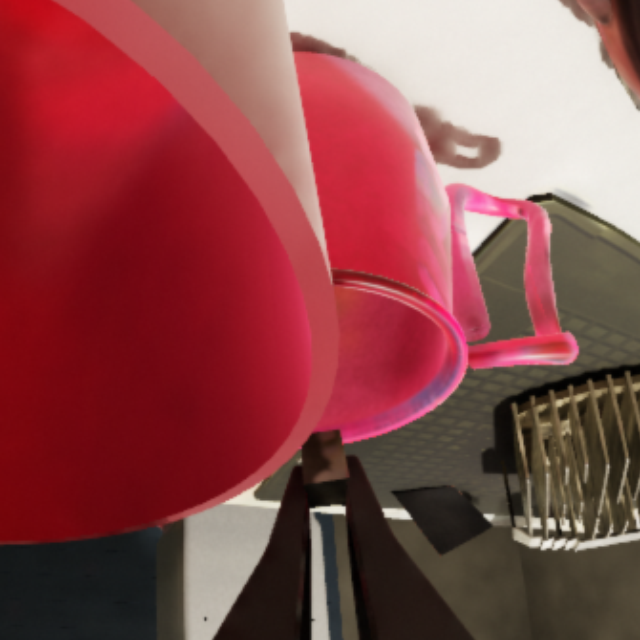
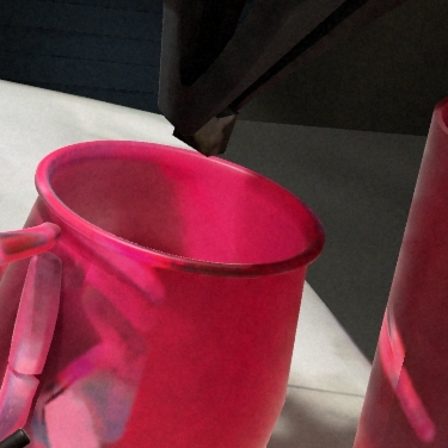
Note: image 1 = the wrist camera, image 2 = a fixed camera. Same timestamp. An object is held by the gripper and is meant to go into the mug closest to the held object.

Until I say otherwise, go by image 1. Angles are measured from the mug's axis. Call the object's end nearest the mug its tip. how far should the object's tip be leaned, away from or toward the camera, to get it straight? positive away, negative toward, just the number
-4°
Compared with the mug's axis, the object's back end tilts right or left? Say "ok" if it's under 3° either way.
ok
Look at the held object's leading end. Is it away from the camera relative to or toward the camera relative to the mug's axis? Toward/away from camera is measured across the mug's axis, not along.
toward
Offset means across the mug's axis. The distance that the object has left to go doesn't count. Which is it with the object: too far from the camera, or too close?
Too close to the camera, 5.4 mm.
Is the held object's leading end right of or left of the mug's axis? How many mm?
right, 4.7 mm
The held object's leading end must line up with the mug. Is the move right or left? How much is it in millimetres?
left, 4.7 mm
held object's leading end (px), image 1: (321, 446)
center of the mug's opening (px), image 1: (299, 381)
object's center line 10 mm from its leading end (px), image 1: (323, 482)
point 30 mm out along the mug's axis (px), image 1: (305, 482)
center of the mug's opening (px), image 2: (181, 200)
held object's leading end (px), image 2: (199, 143)
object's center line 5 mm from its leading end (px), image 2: (204, 128)
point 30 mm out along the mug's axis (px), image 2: (204, 112)
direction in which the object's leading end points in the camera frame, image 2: [-0.26, 0.88, 0.40]
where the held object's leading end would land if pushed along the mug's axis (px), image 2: (181, 209)
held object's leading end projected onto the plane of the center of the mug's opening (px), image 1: (316, 370)
